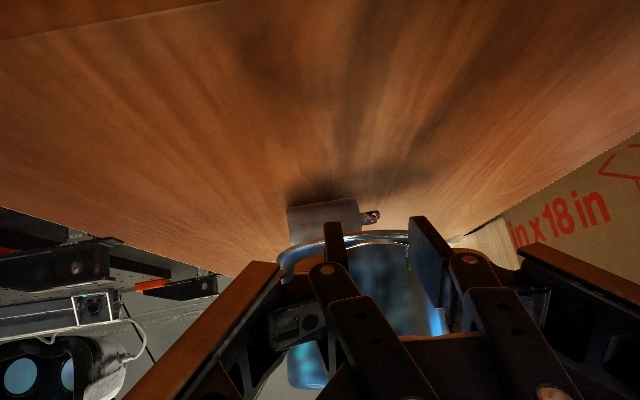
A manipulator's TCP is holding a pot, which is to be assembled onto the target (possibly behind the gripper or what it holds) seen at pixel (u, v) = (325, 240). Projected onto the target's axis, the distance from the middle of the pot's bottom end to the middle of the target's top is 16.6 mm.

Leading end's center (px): (357, 253)
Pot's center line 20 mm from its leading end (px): (361, 287)
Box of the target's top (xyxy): [290, 229, 363, 250]
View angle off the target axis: 80°
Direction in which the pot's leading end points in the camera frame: [-0.08, -0.93, 0.37]
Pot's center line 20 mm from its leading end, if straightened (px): (364, 287)
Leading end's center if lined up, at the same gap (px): (330, 264)
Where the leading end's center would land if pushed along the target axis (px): (352, 226)
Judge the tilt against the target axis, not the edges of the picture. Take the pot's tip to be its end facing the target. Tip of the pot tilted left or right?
Right
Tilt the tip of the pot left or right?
Left
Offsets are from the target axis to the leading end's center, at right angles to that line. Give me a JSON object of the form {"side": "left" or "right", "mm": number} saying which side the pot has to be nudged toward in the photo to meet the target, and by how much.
{"side": "left", "mm": 18.2}
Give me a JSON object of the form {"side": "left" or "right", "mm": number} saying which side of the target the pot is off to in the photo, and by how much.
{"side": "right", "mm": 18.2}
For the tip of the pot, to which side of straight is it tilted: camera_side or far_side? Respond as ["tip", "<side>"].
["tip", "far_side"]
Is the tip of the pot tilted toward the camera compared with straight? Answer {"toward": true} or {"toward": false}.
{"toward": false}
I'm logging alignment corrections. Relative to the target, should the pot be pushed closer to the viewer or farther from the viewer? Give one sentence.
It should be pushed farther from the viewer.
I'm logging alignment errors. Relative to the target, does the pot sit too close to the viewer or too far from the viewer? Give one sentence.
It sits too close to the viewer.
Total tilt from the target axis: 8°
